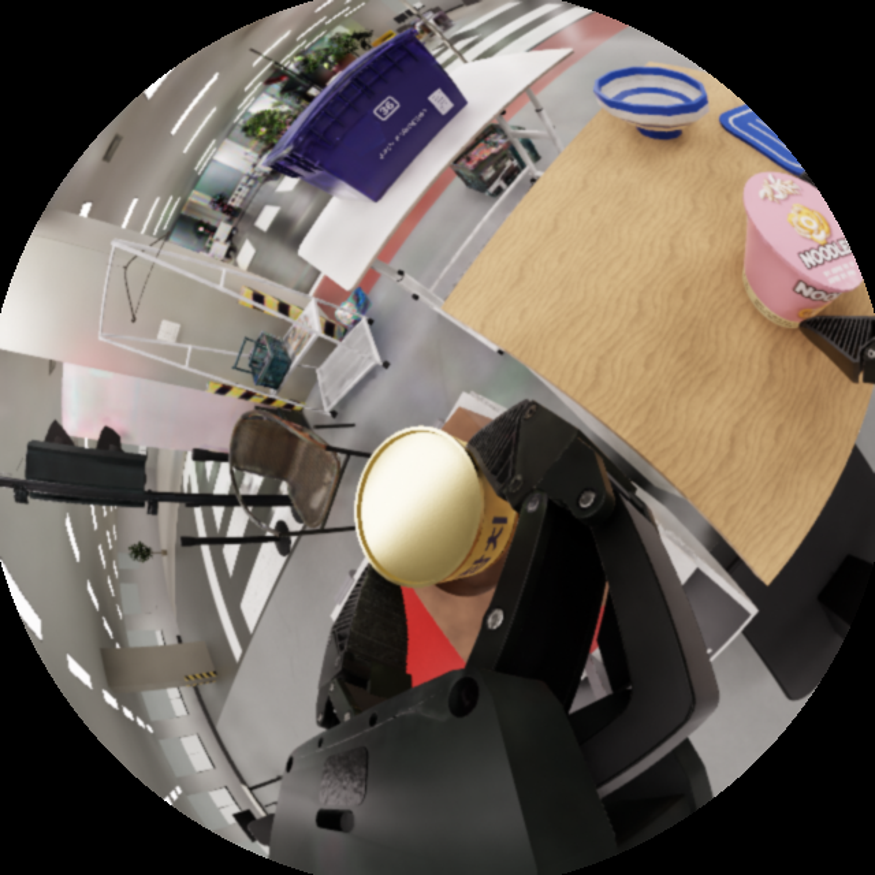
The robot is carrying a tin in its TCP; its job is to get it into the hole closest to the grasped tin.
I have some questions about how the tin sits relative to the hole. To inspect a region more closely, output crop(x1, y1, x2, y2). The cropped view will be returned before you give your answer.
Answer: crop(300, 330, 650, 680)
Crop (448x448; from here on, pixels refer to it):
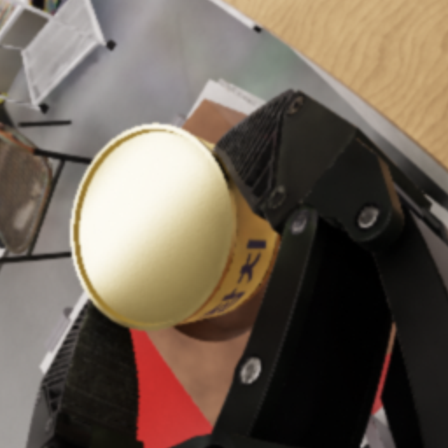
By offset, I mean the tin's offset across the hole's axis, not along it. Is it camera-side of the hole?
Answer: Yes.
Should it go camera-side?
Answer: No.
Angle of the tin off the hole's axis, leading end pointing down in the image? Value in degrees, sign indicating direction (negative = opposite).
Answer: 7
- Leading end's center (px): (199, 231)
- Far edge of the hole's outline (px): (142, 274)
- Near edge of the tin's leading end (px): (278, 213)
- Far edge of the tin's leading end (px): (134, 245)
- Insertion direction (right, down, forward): [0.59, 0.12, 0.80]
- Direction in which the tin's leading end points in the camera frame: [0.58, 0.24, 0.78]
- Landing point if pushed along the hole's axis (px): (213, 230)
